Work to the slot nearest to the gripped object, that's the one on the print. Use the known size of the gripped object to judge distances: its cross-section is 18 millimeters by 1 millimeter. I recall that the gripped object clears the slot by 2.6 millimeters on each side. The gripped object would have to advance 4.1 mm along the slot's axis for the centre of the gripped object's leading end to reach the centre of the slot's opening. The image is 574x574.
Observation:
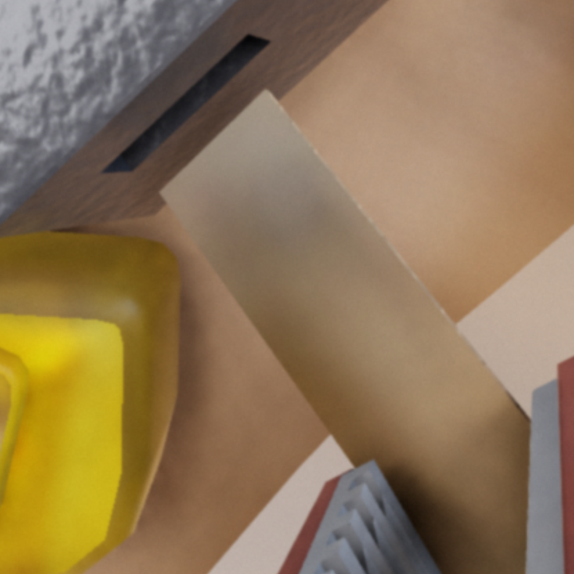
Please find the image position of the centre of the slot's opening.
(187, 106)
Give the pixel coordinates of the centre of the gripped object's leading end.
(213, 141)
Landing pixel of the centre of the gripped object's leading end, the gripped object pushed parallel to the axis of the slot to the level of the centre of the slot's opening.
(193, 115)
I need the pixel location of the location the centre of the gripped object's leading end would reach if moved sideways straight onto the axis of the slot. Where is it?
(207, 133)
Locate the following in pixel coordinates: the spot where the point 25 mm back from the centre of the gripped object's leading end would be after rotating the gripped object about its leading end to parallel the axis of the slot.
(343, 320)
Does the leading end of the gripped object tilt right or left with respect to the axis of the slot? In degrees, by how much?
1 degree left
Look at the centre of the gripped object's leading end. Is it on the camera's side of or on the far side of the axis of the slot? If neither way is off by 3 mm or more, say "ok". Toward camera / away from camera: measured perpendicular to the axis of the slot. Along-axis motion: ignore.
far side
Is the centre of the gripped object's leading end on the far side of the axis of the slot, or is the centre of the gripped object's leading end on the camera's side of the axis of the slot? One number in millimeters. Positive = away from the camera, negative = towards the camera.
4
